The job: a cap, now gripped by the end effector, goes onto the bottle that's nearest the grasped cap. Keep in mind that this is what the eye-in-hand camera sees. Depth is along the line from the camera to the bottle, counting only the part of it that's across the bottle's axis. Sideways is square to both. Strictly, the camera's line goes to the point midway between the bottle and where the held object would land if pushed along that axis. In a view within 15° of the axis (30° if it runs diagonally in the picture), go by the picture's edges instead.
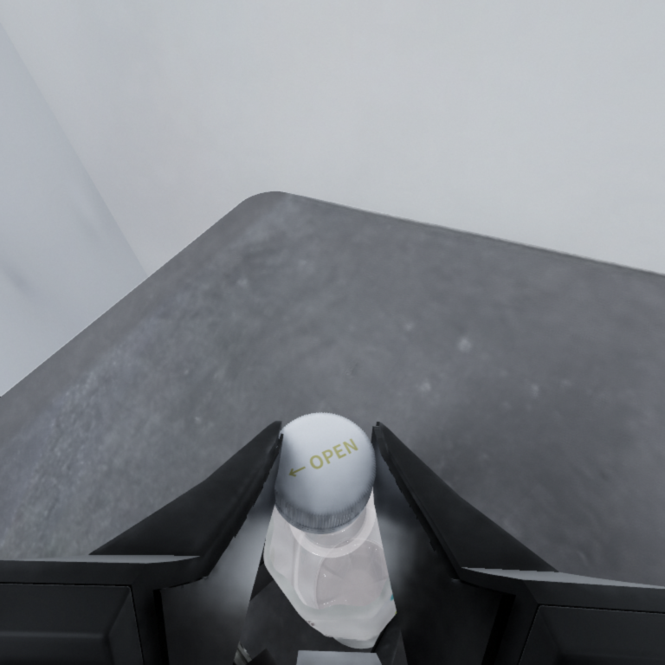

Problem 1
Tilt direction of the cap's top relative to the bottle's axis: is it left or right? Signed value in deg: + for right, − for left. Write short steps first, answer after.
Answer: Leading end at (320, 480)
10 mm back along its center line: (321, 466)
If it were straight, that would be at (316, 467)
The difference has a component of 6.2 px right
At about 3.6 px/mm, that's 6.2 / 3.6 = 1.7 mm
Its top leans asin(1.7 / 10) = 10° that way, so its leading end points left
Answer: 10
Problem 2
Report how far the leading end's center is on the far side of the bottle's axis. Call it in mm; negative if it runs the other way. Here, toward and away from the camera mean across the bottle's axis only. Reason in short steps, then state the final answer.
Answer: Leading end at (320, 480), bottle at (327, 494)
Gap along the axis ≈ 12.5 mm
Pushed straight on, it lands at (325, 494)
Its miss has a component of 0.2 px closer to the camera
Scale that way ≈ 3.11 px/mm
Offset = 0.2 / 3.11 = 0.1 mm
Answer: -0.1
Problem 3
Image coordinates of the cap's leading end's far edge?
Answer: (305, 437)
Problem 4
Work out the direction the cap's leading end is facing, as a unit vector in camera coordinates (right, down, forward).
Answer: [-0.06, 0.69, 0.72]
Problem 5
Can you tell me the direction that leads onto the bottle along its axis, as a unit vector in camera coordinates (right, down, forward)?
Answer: [0.11, 0.65, 0.75]
